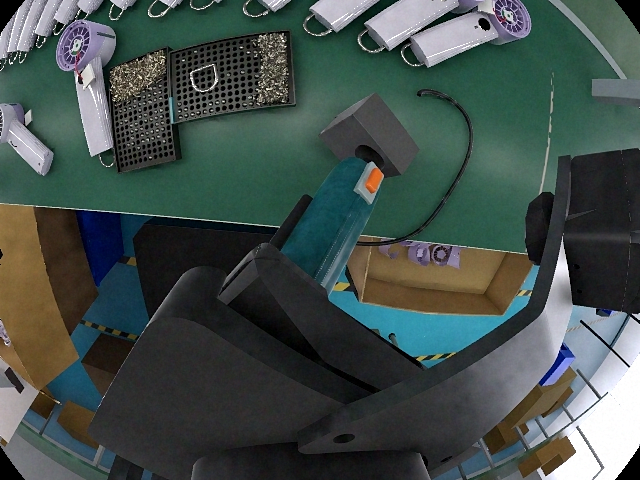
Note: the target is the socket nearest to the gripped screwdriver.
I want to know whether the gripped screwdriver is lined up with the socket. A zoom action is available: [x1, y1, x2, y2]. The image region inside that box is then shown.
[280, 120, 430, 270]
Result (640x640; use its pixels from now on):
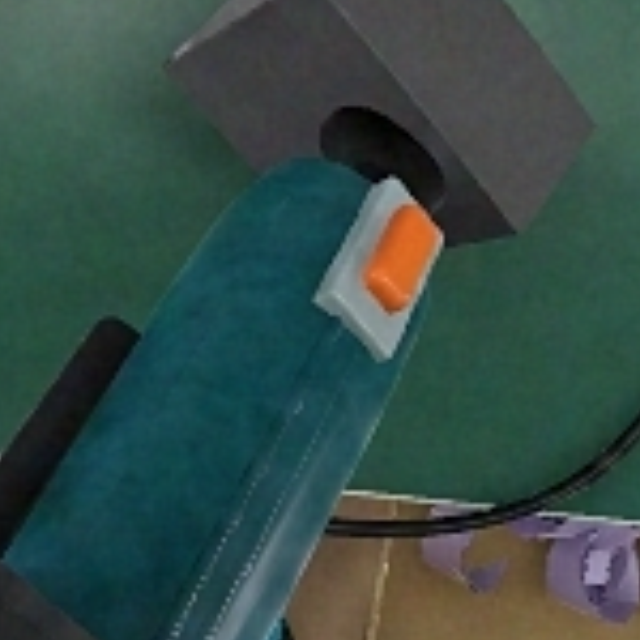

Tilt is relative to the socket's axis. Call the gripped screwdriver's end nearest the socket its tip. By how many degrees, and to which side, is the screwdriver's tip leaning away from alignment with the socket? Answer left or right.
6.0 degrees, left

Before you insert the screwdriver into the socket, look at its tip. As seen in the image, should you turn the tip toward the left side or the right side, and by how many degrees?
The right side, 6.0 degrees

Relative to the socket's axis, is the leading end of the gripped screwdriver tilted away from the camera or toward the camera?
away

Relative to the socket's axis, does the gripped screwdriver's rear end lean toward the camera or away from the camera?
toward
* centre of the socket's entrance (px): (381, 164)
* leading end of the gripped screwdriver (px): (368, 179)
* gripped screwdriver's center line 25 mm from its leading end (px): (325, 257)
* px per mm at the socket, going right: 5.3
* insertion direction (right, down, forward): [0.60, -0.77, 0.24]
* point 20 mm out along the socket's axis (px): (324, 234)
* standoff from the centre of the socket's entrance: 5 mm
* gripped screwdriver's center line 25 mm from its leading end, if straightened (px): (294, 270)
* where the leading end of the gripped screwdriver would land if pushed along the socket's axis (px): (382, 163)
